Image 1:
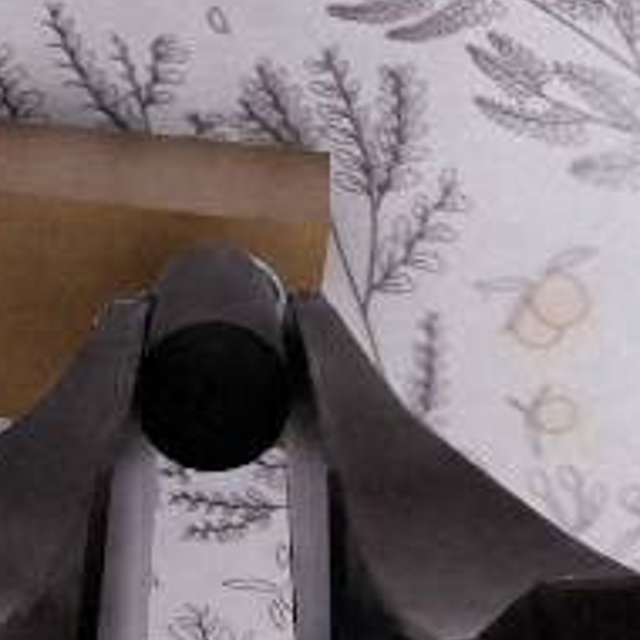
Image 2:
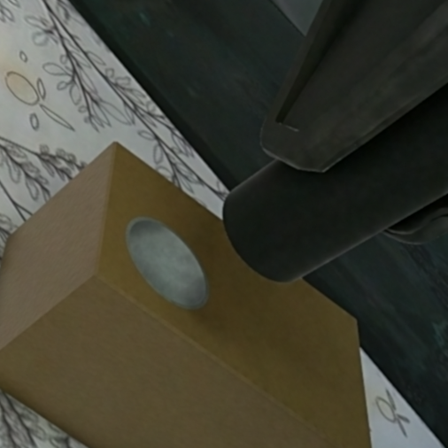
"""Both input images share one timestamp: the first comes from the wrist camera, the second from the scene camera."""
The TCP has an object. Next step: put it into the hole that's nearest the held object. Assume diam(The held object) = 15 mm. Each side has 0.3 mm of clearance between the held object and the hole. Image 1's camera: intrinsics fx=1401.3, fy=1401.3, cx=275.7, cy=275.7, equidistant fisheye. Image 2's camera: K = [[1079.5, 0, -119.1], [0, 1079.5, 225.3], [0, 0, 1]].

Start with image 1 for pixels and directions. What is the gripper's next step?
Swing the object's back end 3° to the left and 12° further from the camera, pivoting on its leading end. Shift the object 0.15 cm to the right and 0.88 cm further from the camera. Then push it straight in.
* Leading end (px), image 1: (211, 306)
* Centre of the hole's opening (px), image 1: (223, 308)
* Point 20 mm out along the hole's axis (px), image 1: (212, 378)
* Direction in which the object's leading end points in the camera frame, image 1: [-0.05, -0.22, 0.97]
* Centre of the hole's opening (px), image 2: (167, 262)
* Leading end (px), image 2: (264, 234)
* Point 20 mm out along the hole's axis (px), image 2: (265, 187)
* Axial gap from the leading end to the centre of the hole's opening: 1.87 cm
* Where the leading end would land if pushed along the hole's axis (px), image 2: (169, 303)
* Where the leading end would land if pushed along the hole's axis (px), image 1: (222, 246)
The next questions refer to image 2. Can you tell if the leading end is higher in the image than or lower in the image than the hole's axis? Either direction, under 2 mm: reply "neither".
Lower
